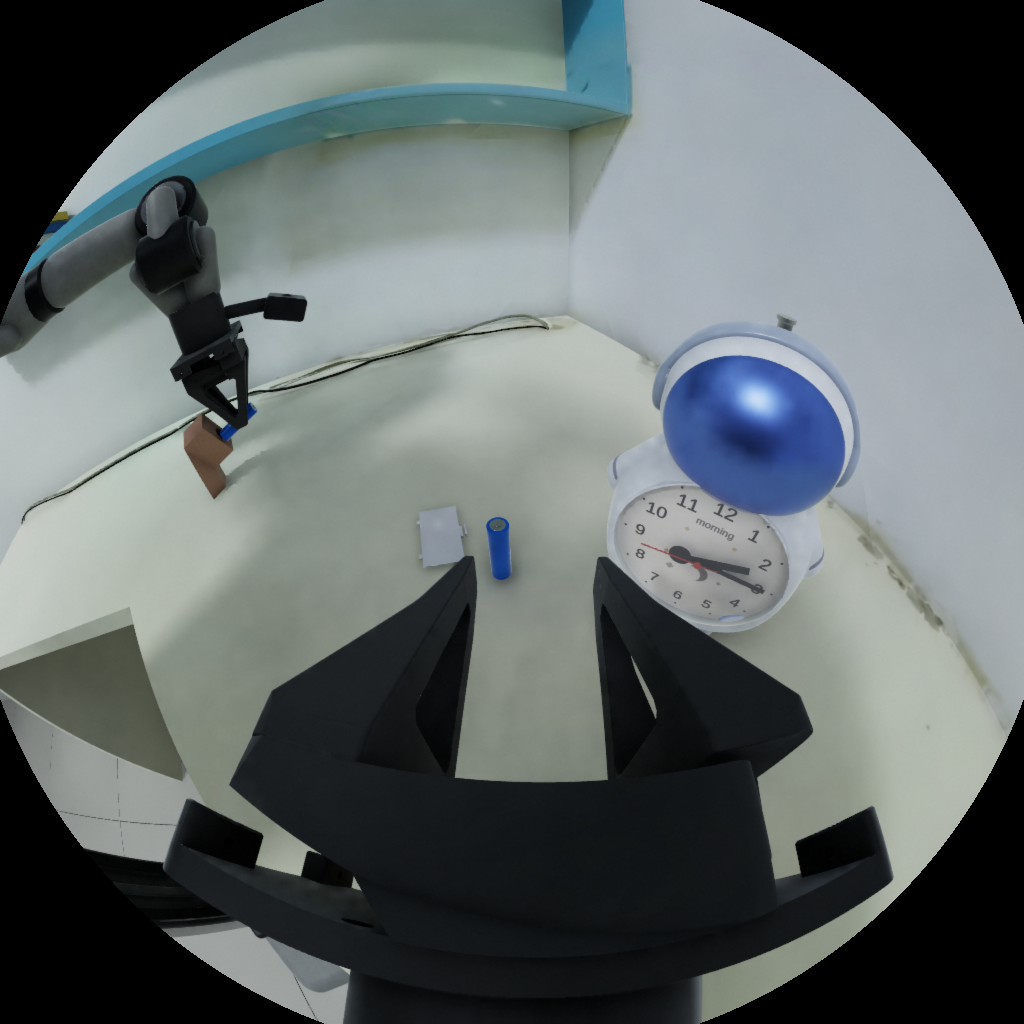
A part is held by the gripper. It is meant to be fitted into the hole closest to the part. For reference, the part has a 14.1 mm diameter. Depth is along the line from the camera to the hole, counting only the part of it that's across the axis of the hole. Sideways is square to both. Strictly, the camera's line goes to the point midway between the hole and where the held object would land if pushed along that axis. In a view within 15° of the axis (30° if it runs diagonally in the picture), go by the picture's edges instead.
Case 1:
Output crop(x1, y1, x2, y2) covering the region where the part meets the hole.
crop(180, 380, 280, 480)
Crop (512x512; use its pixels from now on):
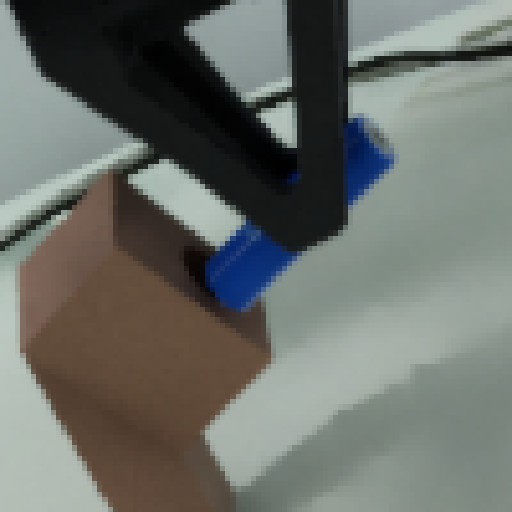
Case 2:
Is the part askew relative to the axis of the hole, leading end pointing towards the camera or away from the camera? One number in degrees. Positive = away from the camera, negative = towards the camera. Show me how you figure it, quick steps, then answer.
If it were straight, the part would be seen about 67° from end-on
It's seen about 68° from end-on
Its tail end leans 68 - 67 = 1° away from the camera, so its leading end points towards the camera
=> -1
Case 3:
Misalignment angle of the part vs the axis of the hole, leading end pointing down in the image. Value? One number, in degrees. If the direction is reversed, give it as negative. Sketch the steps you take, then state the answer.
Leading end at x=223, y=289
50 mm back along its center line: x=380, y=135
If it were straight, that would be at x=381, y=137
The difference has a component of 2.0 px up in the image
At about 4.48 px/mm, that's 2.0 / 4.48 = 0.4 mm
Its tail end leans asin(0.4 / 50) = 0° that way
=> 0
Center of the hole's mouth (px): x=204, y=273
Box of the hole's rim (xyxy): [181, 246, 227, 300]
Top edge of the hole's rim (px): x=183, y=247
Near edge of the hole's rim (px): x=195, y=282
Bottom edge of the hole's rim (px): x=226, y=298
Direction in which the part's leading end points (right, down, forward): [-0.79, 0.60, -0.09]
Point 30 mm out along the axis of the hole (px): x=296, y=182
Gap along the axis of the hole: 1.6 mm
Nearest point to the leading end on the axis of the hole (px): x=209, y=268
